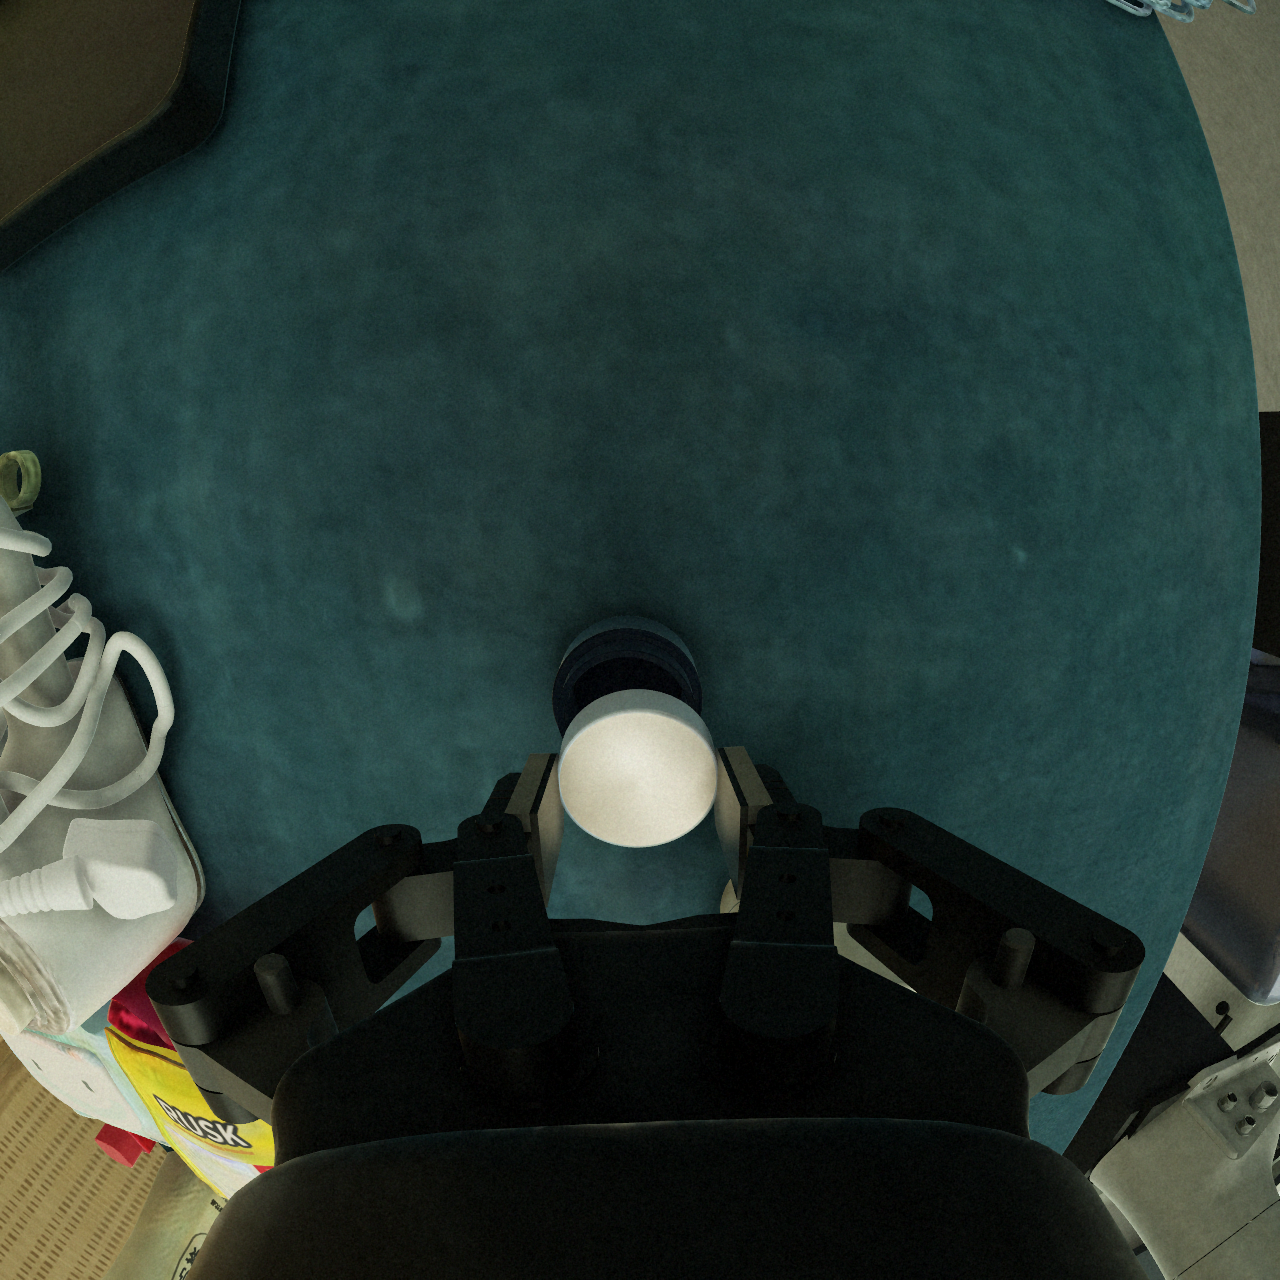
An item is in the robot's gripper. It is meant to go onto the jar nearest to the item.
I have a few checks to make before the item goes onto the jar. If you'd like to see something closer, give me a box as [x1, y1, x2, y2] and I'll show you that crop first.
[430, 570, 790, 930]
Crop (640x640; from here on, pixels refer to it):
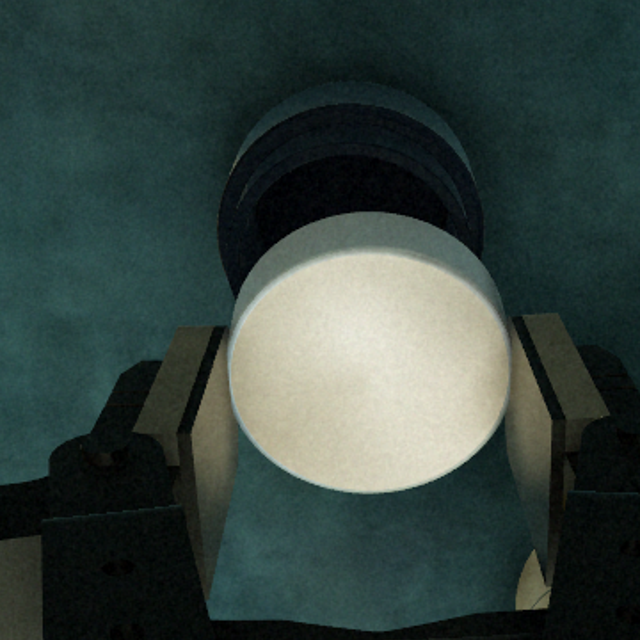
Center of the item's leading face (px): (368, 336)
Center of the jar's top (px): (349, 262)
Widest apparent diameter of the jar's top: 248 px
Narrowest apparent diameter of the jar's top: 229 px
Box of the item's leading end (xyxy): [232, 211, 505, 448]
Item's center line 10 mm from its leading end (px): (369, 372)
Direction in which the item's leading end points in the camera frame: [-0.02, -0.32, 0.95]
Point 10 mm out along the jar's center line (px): (348, 288)
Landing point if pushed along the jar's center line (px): (368, 329)
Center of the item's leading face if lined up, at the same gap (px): (349, 268)

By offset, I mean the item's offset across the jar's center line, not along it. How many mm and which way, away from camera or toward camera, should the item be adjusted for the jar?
10.7 mm toward the camera.

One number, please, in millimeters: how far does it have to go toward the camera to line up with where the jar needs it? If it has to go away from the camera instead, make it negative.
+10.7 mm

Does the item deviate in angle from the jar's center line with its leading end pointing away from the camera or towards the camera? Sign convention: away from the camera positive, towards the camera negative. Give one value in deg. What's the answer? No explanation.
-5

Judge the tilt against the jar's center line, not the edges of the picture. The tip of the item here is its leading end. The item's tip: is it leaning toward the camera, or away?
toward
